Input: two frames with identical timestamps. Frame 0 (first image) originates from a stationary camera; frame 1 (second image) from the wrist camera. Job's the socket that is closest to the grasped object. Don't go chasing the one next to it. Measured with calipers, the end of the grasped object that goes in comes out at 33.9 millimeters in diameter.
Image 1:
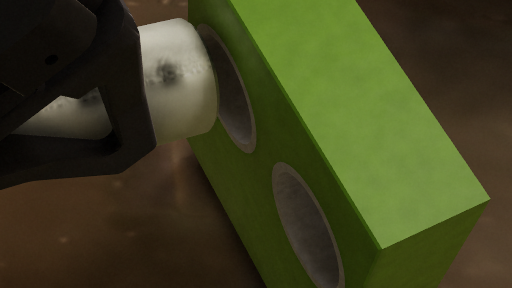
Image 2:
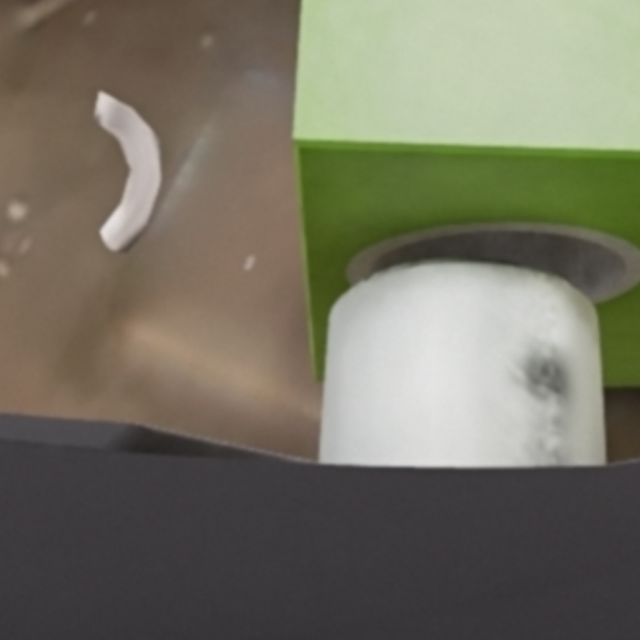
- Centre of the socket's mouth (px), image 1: [224, 89]
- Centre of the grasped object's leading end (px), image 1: [195, 74]
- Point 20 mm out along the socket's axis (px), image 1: [162, 113]
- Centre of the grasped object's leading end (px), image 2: [463, 316]
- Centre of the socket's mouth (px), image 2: [497, 276]
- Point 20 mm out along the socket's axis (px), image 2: [499, 422]
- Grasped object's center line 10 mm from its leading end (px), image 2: [463, 389]
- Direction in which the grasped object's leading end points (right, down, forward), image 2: [0.05, -0.79, 0.61]
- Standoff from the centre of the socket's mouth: 7 mm
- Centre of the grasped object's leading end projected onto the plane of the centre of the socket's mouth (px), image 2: [463, 263]
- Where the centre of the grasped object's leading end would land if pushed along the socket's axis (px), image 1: [217, 66]
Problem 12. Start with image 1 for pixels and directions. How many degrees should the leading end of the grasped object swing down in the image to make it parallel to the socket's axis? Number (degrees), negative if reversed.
-6
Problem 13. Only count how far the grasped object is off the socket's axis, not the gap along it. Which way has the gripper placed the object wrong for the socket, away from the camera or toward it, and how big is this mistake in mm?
Toward the camera, 2 mm.
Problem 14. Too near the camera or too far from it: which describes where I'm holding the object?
Too near the camera.
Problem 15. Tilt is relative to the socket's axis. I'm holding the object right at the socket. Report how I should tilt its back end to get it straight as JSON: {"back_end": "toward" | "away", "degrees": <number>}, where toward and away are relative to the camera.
{"back_end": "away", "degrees": 8}
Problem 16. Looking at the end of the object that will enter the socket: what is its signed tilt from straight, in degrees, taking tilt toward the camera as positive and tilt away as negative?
-8°
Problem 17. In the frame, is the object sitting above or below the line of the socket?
Above
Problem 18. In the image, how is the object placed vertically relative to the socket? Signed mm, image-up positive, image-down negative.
+7 mm
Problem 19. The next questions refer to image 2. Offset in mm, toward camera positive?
6 mm
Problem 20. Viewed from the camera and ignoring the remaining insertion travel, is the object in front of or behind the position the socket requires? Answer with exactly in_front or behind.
in_front
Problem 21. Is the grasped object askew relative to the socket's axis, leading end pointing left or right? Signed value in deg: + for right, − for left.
0
